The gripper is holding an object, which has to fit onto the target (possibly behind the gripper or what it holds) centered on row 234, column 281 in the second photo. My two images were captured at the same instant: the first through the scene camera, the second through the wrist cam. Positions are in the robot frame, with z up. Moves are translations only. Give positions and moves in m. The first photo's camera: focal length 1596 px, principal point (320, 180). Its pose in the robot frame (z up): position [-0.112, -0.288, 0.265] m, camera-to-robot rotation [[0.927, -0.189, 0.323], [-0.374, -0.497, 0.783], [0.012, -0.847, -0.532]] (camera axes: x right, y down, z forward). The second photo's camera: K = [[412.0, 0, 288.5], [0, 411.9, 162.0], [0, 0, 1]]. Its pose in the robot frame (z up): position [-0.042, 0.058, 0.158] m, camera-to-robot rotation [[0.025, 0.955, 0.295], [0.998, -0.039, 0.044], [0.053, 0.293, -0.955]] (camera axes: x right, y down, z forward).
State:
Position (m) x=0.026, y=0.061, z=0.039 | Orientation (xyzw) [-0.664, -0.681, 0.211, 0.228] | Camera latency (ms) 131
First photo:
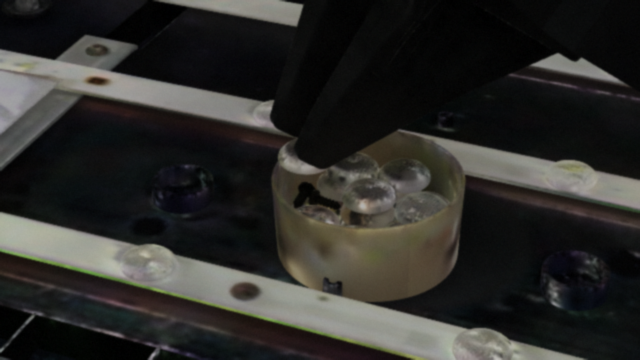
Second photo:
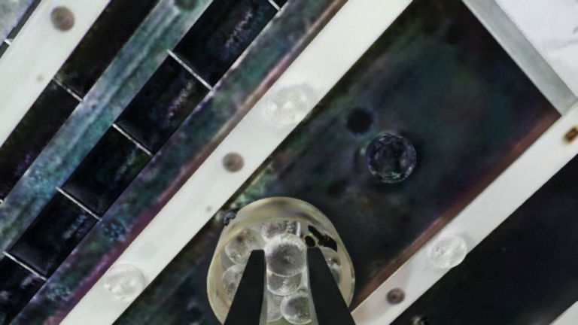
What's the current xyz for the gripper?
x=0.026, y=0.061, z=0.039

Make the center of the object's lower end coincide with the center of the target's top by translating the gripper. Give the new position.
x=0.028, y=0.060, z=0.021
